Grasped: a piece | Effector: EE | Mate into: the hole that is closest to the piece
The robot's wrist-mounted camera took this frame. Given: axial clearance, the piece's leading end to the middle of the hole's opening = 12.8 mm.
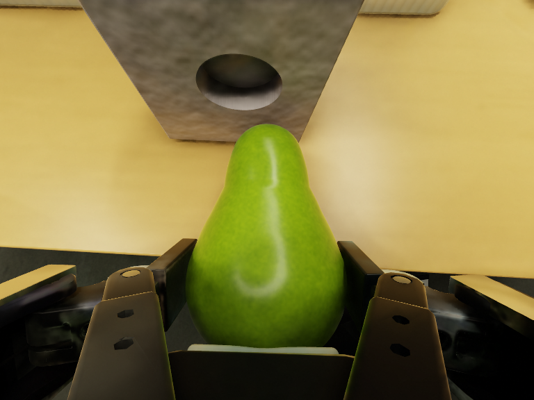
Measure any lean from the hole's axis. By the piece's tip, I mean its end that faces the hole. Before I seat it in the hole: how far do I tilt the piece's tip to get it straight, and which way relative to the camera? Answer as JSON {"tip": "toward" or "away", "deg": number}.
{"tip": "away", "deg": 10}
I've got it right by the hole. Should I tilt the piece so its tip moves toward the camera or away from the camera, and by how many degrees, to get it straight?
Tip away from the camera, 10°
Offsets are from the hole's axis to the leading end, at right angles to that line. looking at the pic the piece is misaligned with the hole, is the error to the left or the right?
to the right
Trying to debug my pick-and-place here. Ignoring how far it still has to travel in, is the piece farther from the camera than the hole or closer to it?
Farther
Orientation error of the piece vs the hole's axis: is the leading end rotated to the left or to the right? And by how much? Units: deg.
left, 1°
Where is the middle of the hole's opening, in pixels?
(239, 86)
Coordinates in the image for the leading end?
(267, 126)
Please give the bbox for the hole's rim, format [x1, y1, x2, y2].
[196, 54, 282, 109]
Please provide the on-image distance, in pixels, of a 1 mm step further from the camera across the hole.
1.5
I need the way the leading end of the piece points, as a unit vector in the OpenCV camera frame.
[0.00, -1.00, 0.03]
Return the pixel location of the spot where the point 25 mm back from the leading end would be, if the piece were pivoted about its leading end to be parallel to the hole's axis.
(266, 180)
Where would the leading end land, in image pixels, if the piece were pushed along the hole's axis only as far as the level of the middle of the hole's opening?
(267, 101)
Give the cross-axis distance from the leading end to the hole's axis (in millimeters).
15.6 mm
